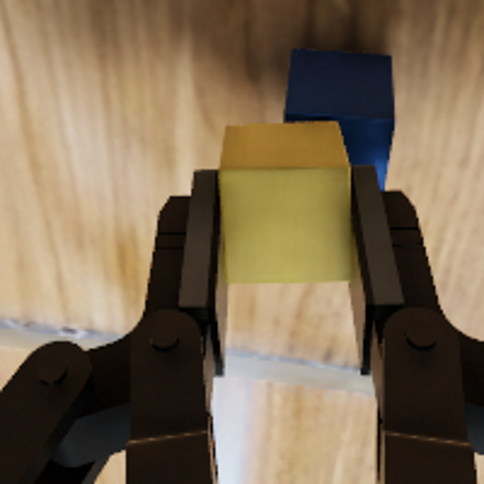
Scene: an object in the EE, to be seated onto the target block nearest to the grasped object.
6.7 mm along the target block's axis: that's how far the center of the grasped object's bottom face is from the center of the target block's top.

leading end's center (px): [283, 174]
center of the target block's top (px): [335, 156]
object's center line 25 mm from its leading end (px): [286, 225]
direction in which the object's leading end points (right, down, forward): [0.07, -0.27, 0.96]
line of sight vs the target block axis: 45°
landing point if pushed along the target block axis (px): [285, 154]
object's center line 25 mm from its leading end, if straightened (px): [273, 262]

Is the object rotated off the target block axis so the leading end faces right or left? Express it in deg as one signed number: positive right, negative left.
-5

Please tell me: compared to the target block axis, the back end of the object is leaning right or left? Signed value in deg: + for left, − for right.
-5

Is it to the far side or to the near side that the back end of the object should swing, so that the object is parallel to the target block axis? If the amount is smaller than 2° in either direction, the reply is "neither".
far side

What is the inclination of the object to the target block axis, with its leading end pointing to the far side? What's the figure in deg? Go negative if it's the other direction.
23

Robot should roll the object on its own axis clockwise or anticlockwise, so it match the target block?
clockwise

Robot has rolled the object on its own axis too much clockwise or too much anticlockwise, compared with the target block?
anticlockwise

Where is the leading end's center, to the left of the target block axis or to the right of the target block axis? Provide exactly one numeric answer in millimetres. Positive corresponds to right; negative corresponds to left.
-11.9
